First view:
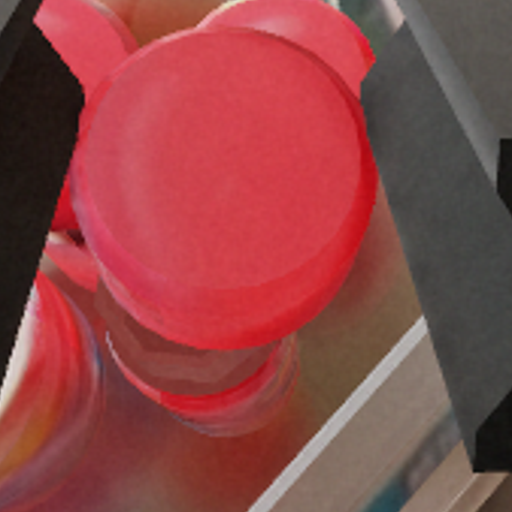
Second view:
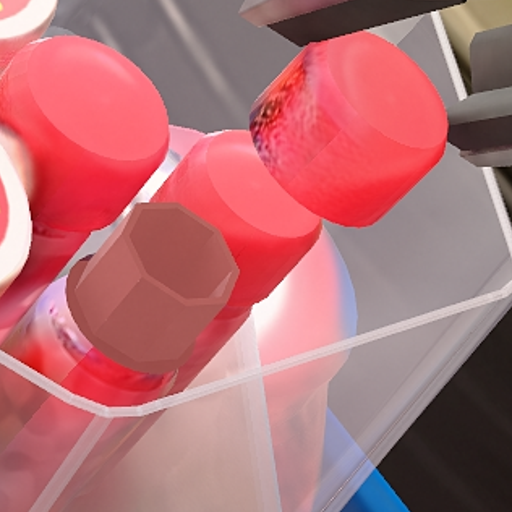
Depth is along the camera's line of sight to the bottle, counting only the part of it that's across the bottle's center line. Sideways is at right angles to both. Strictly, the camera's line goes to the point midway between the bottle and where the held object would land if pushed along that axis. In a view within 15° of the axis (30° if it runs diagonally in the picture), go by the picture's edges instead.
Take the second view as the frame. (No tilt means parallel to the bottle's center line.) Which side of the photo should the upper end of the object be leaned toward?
The left.
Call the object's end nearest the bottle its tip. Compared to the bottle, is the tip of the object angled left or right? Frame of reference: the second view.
Left.
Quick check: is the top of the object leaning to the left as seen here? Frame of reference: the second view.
No.
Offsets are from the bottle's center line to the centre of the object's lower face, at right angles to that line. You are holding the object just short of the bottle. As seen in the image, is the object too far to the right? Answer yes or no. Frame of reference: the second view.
Yes
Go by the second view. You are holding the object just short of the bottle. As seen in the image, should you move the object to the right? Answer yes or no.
No
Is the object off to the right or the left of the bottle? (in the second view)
It's off to the right.
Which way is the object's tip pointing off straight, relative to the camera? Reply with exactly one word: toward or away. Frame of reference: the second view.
toward
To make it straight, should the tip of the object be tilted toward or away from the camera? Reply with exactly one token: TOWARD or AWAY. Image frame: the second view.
AWAY
